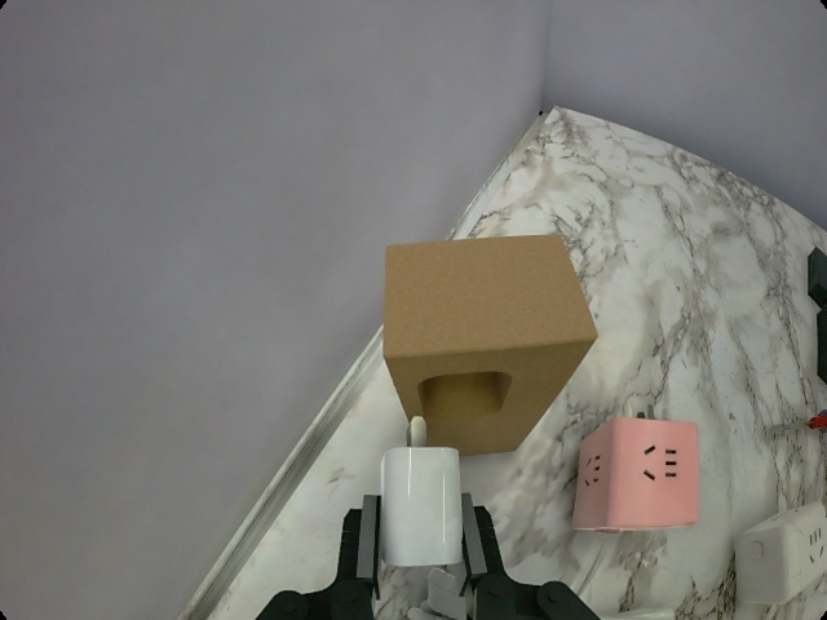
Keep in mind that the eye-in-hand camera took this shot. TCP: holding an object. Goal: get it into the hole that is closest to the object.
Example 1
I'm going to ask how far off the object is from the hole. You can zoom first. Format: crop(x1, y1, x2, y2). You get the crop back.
crop(250, 230, 600, 580)
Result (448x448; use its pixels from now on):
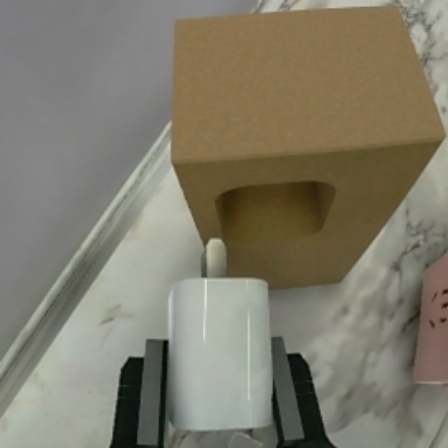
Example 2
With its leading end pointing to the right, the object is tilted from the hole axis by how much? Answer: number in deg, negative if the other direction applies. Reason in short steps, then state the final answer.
Leading end at [212, 244]
50 mm back along its center line: [216, 398]
If it were straight, that would be at [217, 398]
The difference has a component of 1.1 px to the left
At about 3.4 px/mm, that's 1.1 / 3.4 = 0.3 mm
Its rear end leans asin(0.3 / 50) = 0° that way
=> 0
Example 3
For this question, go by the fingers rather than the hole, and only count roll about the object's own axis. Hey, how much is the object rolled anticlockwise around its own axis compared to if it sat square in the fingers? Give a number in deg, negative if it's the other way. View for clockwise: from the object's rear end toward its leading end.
-5
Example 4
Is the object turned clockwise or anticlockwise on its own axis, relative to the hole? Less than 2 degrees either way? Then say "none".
Clockwise
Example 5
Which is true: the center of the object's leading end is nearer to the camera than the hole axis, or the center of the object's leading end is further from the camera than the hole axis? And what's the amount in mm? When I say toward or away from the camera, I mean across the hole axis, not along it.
22.0 mm further
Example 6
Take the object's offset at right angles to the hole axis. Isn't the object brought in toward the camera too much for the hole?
No
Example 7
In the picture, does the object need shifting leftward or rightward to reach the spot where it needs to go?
It needs shifting rightward.
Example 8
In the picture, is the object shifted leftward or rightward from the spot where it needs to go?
It's shifted leftward.
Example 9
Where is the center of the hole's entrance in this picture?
[274, 217]
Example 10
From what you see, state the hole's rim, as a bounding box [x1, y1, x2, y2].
[215, 180, 336, 242]
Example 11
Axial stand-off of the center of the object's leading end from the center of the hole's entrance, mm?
0.3 mm
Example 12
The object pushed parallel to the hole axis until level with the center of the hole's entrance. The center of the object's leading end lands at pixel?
[212, 243]
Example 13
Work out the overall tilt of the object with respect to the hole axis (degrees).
0
